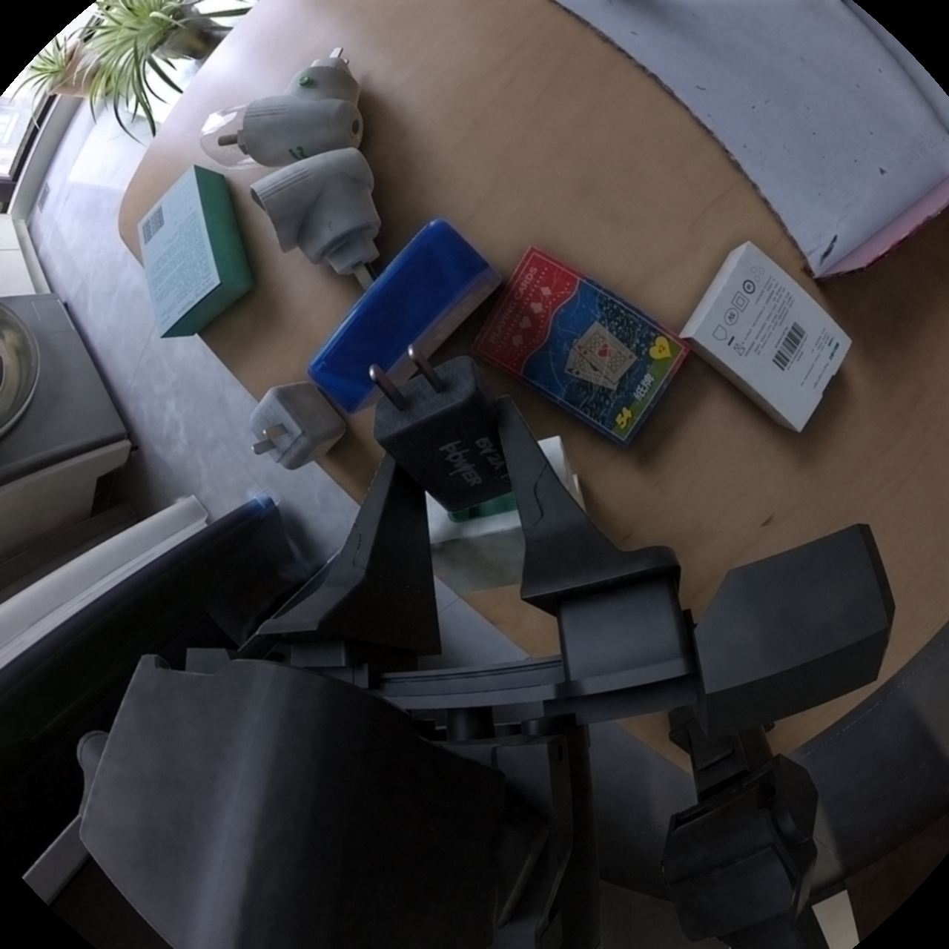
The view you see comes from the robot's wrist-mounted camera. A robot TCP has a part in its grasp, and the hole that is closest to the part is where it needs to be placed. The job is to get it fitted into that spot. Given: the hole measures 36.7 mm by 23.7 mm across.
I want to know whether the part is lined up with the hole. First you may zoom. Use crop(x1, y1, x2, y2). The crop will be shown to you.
crop(350, 290, 630, 570)
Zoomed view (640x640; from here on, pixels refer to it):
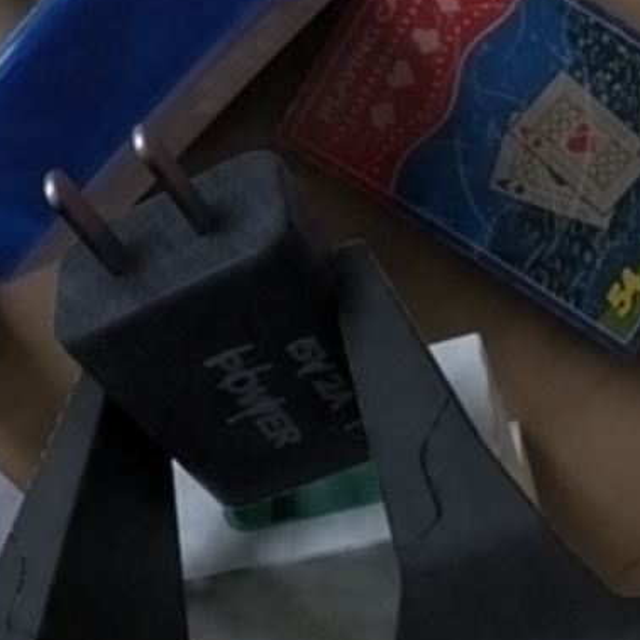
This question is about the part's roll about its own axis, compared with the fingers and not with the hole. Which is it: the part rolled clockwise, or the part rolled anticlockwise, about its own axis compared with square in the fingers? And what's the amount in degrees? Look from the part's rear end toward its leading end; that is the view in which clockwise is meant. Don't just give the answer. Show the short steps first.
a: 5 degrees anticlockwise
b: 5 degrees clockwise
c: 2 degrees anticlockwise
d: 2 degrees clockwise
Across its leading end, its midline runs from (215, 467) to (411, 391)
Square in the fingers, that would run from (215, 459) to (413, 398)
So it's rolled about 5° anticlockwise
Answer: a
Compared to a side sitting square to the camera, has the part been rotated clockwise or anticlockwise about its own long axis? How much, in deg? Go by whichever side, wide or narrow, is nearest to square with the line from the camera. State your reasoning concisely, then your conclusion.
Across its leading end, its midline runs from (215, 467) to (411, 391)
Square to the camera, that would run from (224, 497) to (396, 363)
So it's rolled about 23° clockwise
Answer: clockwise, 23 degrees
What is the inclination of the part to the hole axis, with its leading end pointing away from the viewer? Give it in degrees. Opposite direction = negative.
+6
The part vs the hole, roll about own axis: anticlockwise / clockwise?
anticlockwise
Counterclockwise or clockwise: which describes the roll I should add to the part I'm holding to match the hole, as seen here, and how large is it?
Clockwise, 5°.
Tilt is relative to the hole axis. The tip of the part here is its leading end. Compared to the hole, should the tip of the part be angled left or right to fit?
Left.
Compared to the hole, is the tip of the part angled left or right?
Right.
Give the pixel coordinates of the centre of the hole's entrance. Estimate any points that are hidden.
(335, 453)
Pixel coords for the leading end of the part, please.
(310, 430)
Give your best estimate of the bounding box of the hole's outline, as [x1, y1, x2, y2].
[231, 385, 443, 524]
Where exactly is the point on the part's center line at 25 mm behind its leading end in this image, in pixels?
(236, 336)
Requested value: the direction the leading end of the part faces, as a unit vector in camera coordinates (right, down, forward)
[0.44, 0.54, 0.72]
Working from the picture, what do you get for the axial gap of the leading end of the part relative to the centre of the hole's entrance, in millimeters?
7.2 mm
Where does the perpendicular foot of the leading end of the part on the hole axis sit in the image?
(319, 424)
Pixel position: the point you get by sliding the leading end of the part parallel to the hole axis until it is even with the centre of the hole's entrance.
(325, 459)
